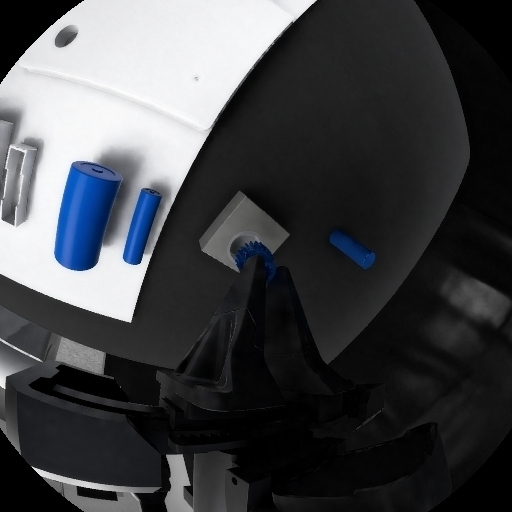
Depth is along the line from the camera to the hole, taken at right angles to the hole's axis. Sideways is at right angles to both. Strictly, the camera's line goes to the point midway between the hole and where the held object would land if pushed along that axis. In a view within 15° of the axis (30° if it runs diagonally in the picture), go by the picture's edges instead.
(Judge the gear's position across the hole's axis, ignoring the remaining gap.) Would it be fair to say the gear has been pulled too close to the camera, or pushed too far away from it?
pulled
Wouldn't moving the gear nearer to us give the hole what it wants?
No
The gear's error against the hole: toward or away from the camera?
Toward
